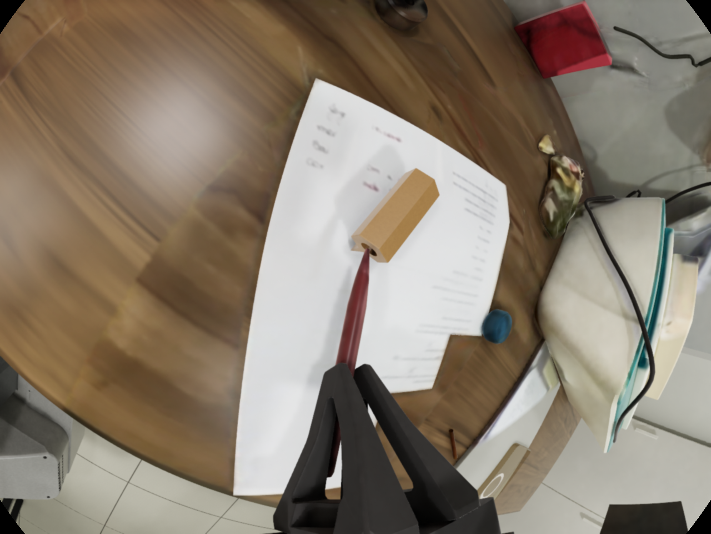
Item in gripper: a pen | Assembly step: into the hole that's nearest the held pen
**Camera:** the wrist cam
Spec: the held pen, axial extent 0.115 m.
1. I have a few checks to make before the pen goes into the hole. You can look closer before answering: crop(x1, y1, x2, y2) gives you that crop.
crop(320, 210, 420, 310)
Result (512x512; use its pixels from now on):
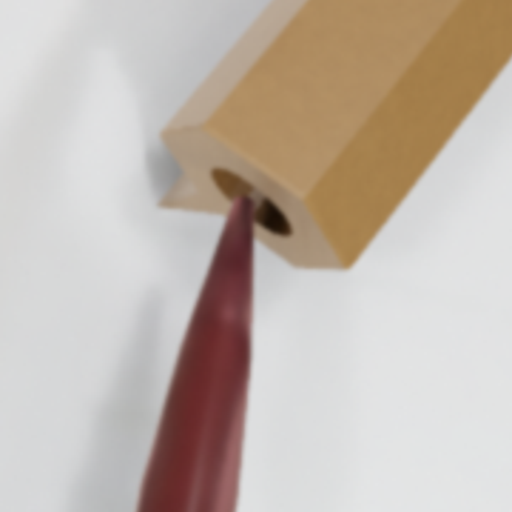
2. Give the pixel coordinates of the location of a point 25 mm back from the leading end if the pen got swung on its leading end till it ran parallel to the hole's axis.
(84, 393)
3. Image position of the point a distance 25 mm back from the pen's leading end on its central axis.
(198, 443)
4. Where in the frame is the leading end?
(245, 194)
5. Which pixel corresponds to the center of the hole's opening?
(251, 202)
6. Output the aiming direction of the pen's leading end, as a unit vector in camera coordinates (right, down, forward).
[0.19, -0.94, 0.27]
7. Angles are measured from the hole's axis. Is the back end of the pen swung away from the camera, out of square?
No
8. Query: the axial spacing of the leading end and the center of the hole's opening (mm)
2 mm
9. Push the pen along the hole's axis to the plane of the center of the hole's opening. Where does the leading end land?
(254, 183)
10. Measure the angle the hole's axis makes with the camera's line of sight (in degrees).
73.7 degrees
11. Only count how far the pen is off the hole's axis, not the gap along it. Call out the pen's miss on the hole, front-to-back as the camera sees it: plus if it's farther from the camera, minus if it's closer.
-6 mm
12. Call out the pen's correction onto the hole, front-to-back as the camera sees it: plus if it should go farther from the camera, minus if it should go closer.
+6 mm
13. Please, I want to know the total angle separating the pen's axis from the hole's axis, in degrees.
27.4 degrees
